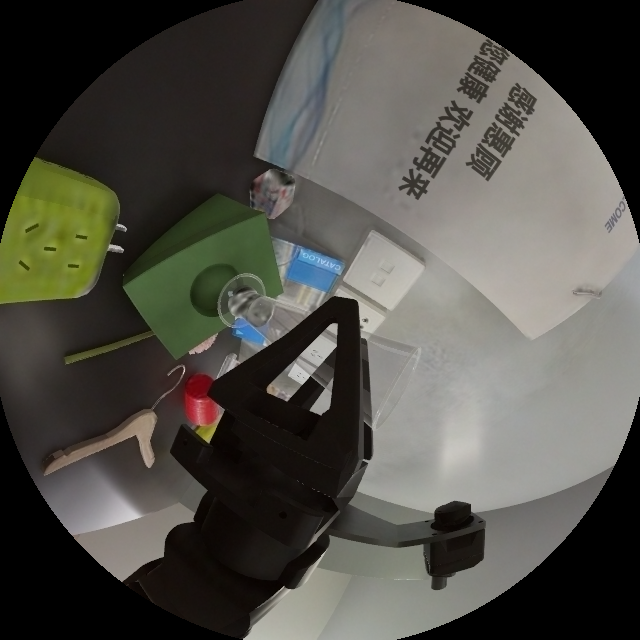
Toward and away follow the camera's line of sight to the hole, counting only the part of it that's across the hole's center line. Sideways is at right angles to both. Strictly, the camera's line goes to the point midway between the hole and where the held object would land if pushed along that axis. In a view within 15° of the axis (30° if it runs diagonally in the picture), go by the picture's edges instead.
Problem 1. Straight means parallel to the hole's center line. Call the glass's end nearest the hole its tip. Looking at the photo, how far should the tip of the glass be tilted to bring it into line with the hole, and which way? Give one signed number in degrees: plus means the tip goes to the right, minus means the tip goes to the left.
9°
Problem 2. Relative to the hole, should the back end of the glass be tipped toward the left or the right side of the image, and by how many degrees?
Toward the left side, 9 degrees
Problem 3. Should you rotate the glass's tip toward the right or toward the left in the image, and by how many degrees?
Toward the right, 9°
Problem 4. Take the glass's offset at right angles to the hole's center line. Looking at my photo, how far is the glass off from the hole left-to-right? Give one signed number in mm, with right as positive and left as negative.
+10.4 mm
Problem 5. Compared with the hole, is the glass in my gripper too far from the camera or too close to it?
It's too far from the camera.
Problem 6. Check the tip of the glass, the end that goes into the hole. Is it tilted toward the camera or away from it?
Away from it
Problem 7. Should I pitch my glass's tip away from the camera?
No.
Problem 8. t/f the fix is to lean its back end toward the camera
false
